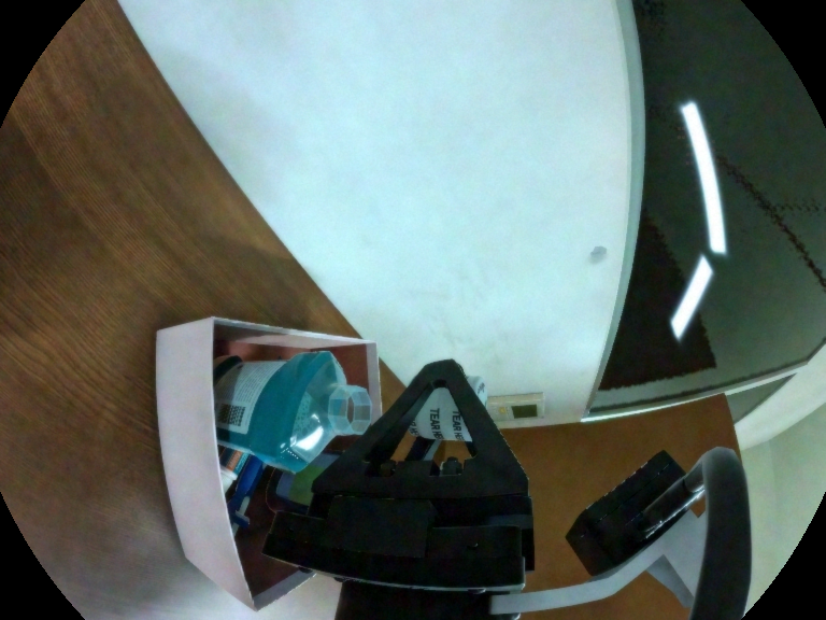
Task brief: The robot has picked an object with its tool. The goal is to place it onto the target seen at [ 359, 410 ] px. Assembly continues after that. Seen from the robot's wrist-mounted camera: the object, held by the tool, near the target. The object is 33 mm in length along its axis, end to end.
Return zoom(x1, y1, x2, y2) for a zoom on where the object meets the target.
zoom(280, 310, 460, 490)
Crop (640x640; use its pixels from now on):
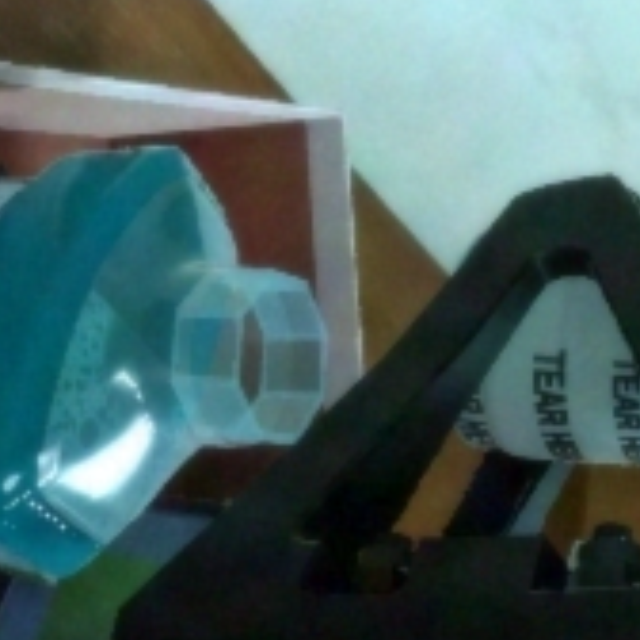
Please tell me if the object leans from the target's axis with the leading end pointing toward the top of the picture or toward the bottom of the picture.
up
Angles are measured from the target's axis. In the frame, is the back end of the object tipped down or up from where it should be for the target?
down
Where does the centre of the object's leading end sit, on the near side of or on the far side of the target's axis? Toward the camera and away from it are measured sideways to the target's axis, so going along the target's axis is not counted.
far side
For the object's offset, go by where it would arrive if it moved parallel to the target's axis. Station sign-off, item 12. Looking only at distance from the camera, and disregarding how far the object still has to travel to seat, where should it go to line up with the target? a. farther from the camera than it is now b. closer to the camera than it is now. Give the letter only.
b
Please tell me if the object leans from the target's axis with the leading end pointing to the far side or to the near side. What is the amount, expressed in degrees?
far side, 3°
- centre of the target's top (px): (283, 358)
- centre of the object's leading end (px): (485, 336)
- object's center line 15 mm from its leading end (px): (586, 344)
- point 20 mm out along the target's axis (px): (407, 361)
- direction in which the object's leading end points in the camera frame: [-0.90, 0.05, 0.43]
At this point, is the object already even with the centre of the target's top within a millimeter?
no
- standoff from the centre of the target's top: 28.5 mm
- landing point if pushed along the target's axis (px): (310, 336)
